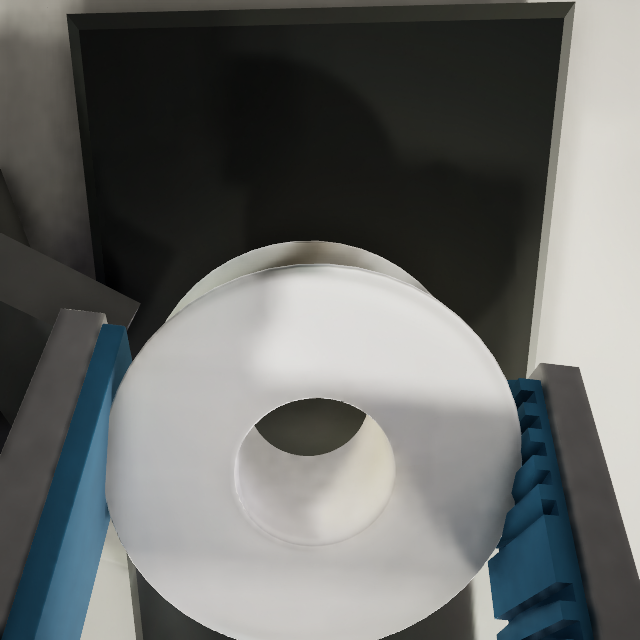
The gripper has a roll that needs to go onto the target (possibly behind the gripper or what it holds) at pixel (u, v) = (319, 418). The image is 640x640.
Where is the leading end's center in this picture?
(308, 400)

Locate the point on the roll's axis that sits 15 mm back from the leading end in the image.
(312, 434)

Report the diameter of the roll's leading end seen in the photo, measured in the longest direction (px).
319

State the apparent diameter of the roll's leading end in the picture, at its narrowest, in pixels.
299

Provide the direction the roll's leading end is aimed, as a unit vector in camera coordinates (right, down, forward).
[-0.05, -0.24, 0.97]

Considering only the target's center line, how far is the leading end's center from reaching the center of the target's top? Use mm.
29 mm

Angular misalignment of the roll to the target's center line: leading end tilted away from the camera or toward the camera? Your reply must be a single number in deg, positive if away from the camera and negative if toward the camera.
8

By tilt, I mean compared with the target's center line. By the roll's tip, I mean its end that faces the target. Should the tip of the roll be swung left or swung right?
It should be swung right.

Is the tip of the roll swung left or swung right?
It's swung left.

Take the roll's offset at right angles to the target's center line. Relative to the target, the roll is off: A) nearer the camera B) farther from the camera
A

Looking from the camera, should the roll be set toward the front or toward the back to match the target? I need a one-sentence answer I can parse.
It should be set toward the back.
